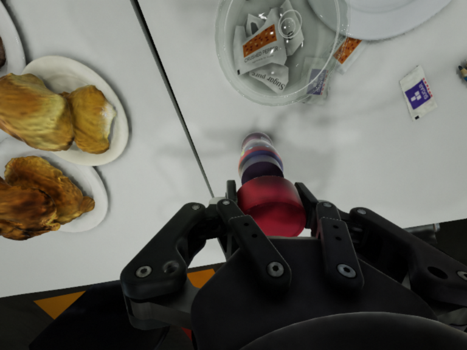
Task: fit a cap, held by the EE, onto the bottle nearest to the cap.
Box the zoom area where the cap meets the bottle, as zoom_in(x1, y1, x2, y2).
zoom_in(210, 140, 320, 250)
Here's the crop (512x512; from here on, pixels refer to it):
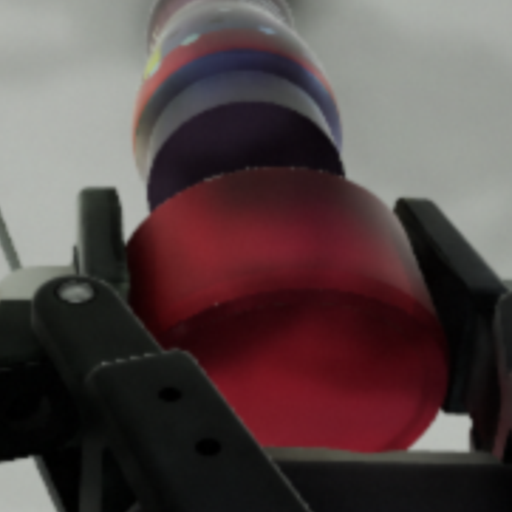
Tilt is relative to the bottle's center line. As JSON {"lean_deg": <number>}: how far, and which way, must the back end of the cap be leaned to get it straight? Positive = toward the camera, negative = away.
{"lean_deg": 11}
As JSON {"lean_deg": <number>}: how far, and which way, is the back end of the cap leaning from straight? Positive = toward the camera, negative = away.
{"lean_deg": -11}
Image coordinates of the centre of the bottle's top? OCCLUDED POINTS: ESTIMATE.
(245, 192)
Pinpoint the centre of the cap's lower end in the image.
(260, 280)
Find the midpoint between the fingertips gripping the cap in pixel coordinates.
(251, 232)
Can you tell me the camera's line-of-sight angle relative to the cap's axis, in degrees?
44°
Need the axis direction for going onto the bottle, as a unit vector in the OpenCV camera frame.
[0.05, -0.43, 0.90]
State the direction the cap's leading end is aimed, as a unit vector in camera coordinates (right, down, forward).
[0.01, -0.59, 0.80]
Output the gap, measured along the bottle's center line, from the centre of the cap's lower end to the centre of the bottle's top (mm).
34.6 mm
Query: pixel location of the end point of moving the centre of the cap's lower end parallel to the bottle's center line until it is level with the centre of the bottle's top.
(244, 190)
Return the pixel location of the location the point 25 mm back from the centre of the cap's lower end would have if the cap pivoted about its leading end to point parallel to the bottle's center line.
(276, 370)
